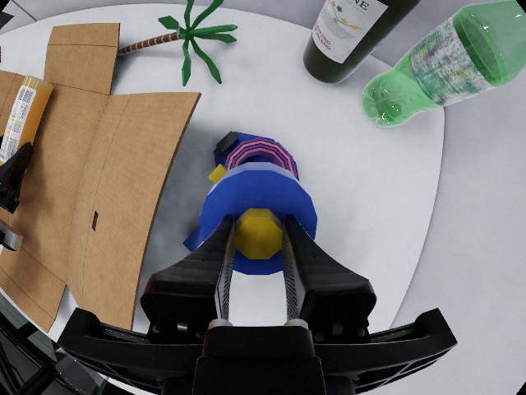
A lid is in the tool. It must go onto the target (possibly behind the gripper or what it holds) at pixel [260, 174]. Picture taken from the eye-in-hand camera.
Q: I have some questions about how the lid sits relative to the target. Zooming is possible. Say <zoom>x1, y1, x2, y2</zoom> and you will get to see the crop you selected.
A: <zoom>120, 70, 370, 320</zoom>
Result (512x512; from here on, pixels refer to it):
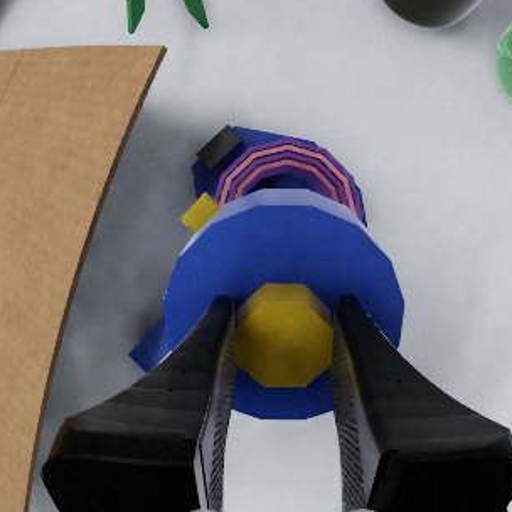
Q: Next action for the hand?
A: Tilt the lid's back end 3° right and 17° toward the top of the picture, pivoting on its bottom. Move the lid 3 mm right and 28 mm toward the top of the picture. Then guide it straight on.
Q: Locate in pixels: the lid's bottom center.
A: x=283, y=290
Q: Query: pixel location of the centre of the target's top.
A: x=287, y=213
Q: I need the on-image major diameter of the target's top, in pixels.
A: 153 px
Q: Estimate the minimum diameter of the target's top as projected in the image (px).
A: 150 px
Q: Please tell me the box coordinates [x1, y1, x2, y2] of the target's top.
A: [210, 139, 362, 290]
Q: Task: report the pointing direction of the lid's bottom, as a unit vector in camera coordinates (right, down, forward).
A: [-0.02, -0.32, 0.95]
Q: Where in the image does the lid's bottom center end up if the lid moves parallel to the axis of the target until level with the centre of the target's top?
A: x=279, y=283
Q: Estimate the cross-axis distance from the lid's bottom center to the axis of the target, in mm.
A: 28 mm
